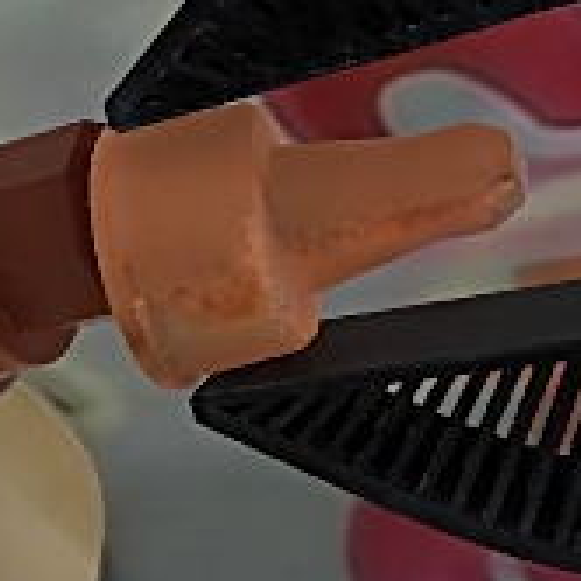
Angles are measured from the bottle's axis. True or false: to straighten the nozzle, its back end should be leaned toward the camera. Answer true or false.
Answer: true
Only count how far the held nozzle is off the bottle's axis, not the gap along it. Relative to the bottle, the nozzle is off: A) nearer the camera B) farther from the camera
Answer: A
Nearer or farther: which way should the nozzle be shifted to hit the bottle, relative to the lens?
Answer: Farther
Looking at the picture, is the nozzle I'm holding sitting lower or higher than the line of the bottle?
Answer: lower
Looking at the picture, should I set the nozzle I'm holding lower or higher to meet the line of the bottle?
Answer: higher
